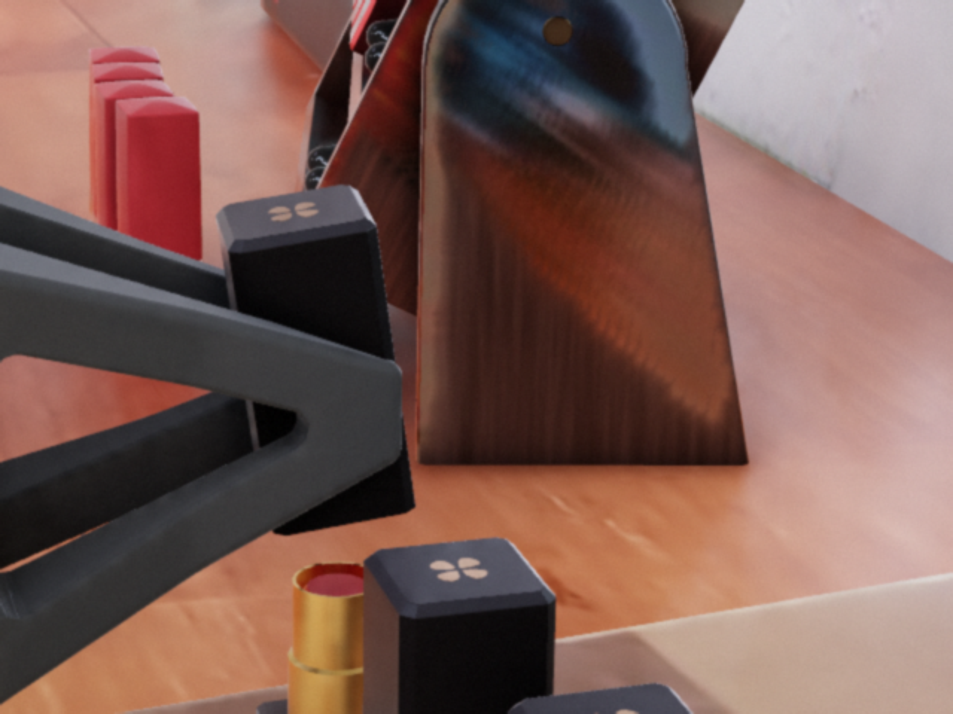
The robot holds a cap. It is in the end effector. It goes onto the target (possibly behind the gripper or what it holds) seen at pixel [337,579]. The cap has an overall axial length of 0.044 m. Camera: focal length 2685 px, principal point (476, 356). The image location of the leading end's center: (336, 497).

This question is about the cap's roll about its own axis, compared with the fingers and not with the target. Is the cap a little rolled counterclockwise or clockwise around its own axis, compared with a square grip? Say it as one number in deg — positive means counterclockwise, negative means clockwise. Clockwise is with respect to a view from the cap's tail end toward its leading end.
-7

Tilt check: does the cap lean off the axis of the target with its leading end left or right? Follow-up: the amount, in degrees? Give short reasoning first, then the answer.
Leading end at (336, 497)
30 mm back along its center line: (307, 304)
If it were straight, that would be at (336, 300)
The difference has a component of 29.6 px left
At about 7.08 px/mm, that's 29.6 / 7.08 = 4.2 mm
Its tail end leans asin(4.2 / 30) = 8° that way, so its leading end points right
=> 8° right

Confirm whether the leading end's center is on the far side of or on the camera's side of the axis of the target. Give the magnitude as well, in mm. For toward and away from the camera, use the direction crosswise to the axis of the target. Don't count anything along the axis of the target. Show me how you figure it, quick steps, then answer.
Leading end at (336, 497), target at (337, 579)
Gap along the axis ≈ 12.0 mm
Pushed straight on, it lands at (336, 572)
Its miss has a component of 6.5 px away from the camera
Scale that way ≈ 2.74 px/mm
Offset = 6.5 / 2.74 = 2.4 mm
=> 2.4 mm to the far side

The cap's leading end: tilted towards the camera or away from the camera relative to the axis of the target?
away

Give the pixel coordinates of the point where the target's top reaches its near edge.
(337, 598)

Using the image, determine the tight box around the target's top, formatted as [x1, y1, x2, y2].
[292, 561, 382, 597]

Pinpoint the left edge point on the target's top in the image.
(292, 579)

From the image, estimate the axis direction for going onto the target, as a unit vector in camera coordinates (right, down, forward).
[-0.02, 0.95, 0.32]

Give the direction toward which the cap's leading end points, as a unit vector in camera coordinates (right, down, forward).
[0.12, 0.93, 0.36]

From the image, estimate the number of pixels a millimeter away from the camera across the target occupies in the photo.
2.8
